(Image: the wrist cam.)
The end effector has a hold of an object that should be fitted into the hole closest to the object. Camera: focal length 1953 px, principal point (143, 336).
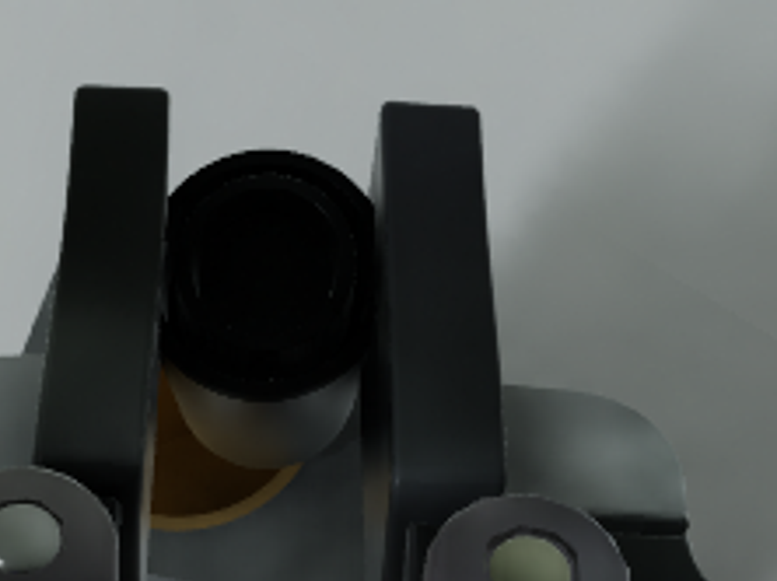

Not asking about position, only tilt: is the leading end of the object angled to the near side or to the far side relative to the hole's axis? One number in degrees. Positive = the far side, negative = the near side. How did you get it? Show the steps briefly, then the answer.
Leading end at (266, 380)
30 mm back along its center line: (267, 275)
If it were straight, that would be at (231, 161)
The difference has a component of 103.0 px to the near side
At about 9.96 px/mm, that's 103.0 / 9.96 = 10.3 mm
Its back end leans asin(10.3 / 30) = 20° that way, so its leading end points to the far side
Answer: +20
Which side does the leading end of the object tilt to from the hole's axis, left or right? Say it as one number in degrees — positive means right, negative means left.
-2
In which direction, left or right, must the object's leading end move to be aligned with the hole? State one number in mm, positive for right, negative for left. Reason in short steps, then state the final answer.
Leading end at (266, 380), hole at (188, 411)
Gap along the axis ≈ 3.5 mm
Pushed straight in, it lands at (269, 401)
Its miss has a component of 82.0 px right
Scale that way ≈ 10.86 px/mm
Offset = 82.0 / 10.86 = 7.6 mm
Answer: -7.6
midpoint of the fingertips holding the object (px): (268, 187)
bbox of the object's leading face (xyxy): [175, 292, 356, 471]
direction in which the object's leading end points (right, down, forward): [0.06, 0.29, 0.96]
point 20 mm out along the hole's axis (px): (158, 279)
